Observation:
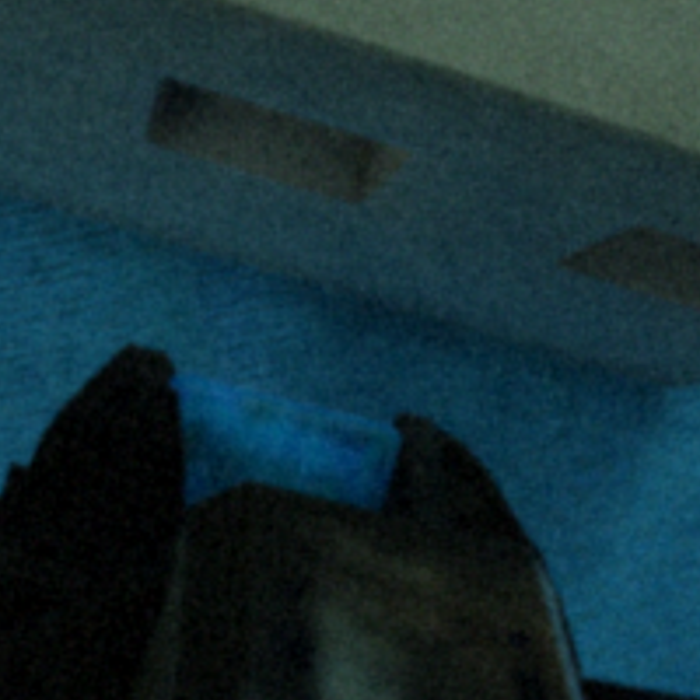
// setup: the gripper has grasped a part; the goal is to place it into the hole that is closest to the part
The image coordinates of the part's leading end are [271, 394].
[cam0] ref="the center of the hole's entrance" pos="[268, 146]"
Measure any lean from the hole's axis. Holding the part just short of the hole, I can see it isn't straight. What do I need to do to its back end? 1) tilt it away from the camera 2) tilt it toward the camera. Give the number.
2
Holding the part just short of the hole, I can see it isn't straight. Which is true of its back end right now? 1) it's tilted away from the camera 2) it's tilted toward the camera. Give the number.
1
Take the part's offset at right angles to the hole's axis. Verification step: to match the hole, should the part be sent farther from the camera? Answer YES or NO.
YES
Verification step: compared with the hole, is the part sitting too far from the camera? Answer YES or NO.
NO
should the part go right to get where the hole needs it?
no
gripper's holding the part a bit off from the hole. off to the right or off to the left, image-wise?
to the right
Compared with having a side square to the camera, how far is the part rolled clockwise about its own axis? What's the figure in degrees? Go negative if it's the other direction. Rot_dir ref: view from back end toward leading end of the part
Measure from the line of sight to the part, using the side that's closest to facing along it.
10
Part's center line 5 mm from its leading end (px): [260, 433]
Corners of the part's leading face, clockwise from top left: [151, 361], [350, 413], [409, 431], [173, 369]
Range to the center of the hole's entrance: 18.0 cm
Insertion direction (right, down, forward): [0.27, -0.95, 0.18]
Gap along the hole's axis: 33.1 mm
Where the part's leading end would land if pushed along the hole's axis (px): [338, 144]
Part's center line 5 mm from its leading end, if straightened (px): [260, 432]
